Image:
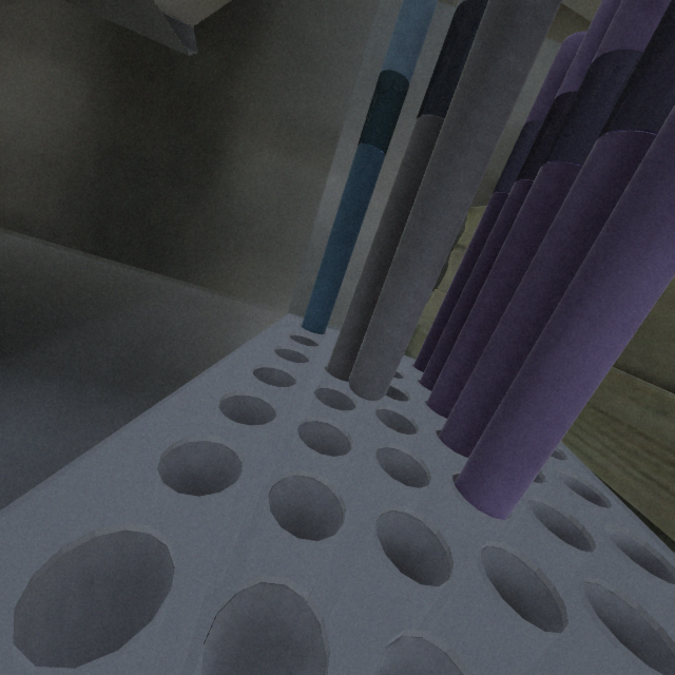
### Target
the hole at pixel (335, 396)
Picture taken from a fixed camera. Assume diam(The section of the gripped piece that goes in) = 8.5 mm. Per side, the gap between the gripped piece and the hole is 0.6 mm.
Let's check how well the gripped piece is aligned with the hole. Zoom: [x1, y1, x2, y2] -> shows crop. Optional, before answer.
[290, 220, 510, 440]
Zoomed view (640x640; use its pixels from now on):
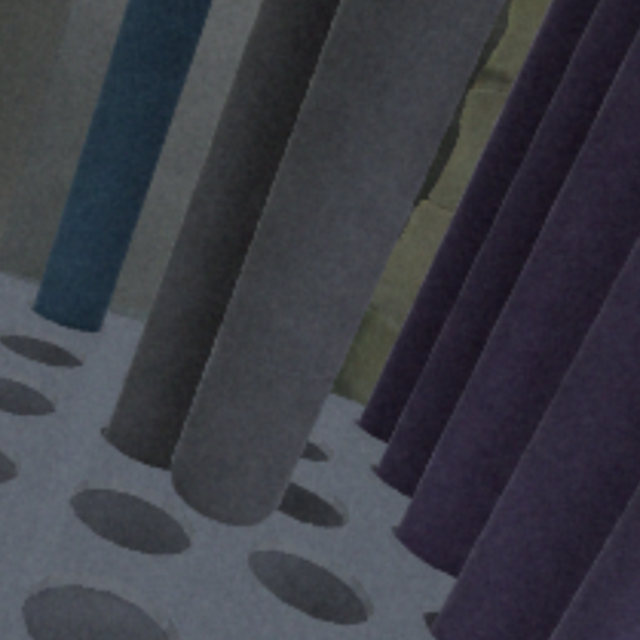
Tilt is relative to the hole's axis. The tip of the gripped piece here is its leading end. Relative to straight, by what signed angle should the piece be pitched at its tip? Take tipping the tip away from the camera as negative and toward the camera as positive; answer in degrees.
+8°
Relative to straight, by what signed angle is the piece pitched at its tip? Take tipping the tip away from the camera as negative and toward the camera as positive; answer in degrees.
-8°
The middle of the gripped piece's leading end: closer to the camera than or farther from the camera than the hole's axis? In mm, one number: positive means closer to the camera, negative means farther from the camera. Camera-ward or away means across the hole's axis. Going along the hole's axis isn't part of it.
-3.3
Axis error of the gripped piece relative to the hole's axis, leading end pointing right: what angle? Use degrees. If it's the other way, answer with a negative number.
0
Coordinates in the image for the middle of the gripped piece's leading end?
(219, 496)
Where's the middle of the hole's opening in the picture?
(132, 514)
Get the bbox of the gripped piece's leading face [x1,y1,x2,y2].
[165, 462, 273, 534]
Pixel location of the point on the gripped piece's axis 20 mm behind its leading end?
(318, 253)
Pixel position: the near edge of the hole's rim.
(117, 545)
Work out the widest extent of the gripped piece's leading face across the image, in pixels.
115
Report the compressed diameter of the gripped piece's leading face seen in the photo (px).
61
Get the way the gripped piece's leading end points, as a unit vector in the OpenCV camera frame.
[-0.28, 0.87, 0.41]
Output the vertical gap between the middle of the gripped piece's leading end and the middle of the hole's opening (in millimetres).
2.4
